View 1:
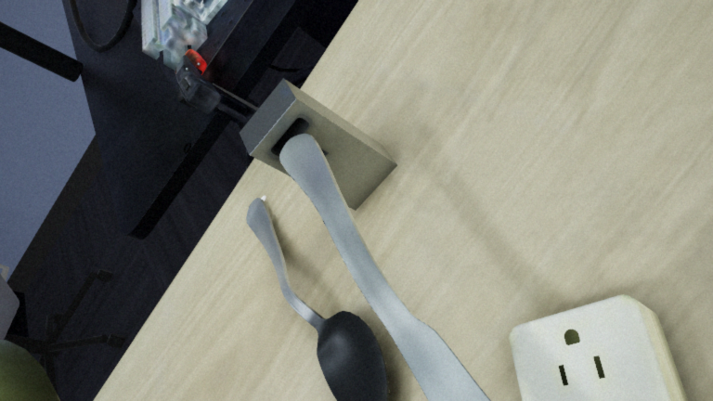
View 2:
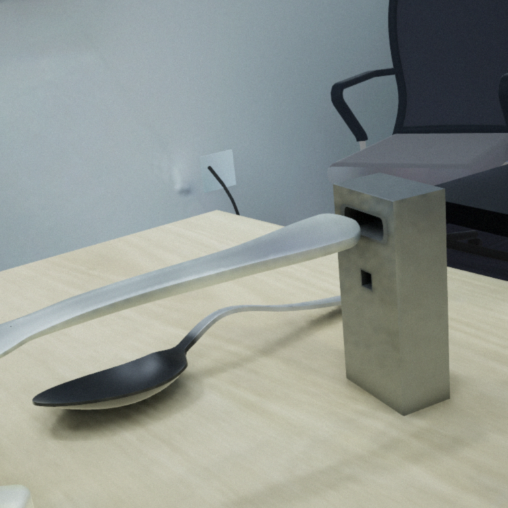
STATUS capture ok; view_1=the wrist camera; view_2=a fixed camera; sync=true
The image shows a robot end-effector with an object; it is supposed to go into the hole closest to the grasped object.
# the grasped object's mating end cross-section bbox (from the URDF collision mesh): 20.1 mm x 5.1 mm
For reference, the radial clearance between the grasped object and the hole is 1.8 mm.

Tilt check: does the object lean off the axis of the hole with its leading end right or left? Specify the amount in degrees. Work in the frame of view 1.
Left, 1 deg
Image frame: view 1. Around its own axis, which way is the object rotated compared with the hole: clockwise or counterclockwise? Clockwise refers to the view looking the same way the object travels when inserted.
Clockwise
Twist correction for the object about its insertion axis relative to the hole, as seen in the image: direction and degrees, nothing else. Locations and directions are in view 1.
counterclockwise 14°
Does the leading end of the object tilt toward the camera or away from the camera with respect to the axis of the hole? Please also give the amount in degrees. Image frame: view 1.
Toward, 3 deg
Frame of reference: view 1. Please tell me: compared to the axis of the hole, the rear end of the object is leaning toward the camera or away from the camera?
Away
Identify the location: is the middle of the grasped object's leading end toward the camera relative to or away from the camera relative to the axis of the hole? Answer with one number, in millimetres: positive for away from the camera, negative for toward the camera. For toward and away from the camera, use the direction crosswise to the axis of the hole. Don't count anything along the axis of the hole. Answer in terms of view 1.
-0.6
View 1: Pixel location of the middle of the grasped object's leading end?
[291, 140]
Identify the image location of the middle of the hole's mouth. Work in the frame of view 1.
[290, 137]
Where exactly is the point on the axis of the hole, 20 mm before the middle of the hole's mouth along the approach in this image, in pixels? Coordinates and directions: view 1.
[302, 160]
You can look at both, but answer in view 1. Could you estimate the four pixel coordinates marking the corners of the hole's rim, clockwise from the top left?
[298, 116], [311, 123], [282, 158], [269, 151]
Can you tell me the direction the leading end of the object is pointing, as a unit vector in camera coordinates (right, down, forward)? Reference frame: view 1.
[-0.41, -0.63, 0.66]
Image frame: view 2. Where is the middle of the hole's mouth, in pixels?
[363, 223]
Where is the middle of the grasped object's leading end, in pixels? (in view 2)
[356, 224]
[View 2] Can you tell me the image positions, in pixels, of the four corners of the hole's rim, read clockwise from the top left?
[343, 205], [382, 218], [383, 243], [345, 228]
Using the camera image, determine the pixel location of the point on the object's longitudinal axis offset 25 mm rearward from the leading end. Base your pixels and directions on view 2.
[294, 243]
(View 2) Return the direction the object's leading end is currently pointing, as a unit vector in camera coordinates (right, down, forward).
[0.88, -0.27, 0.38]
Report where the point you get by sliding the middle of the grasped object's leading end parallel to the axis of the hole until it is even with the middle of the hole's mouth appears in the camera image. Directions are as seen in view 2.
[363, 222]
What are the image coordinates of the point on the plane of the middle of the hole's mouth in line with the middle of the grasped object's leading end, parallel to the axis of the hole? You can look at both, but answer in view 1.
[289, 136]
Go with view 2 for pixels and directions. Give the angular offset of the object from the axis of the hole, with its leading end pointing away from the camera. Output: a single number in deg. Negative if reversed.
-1
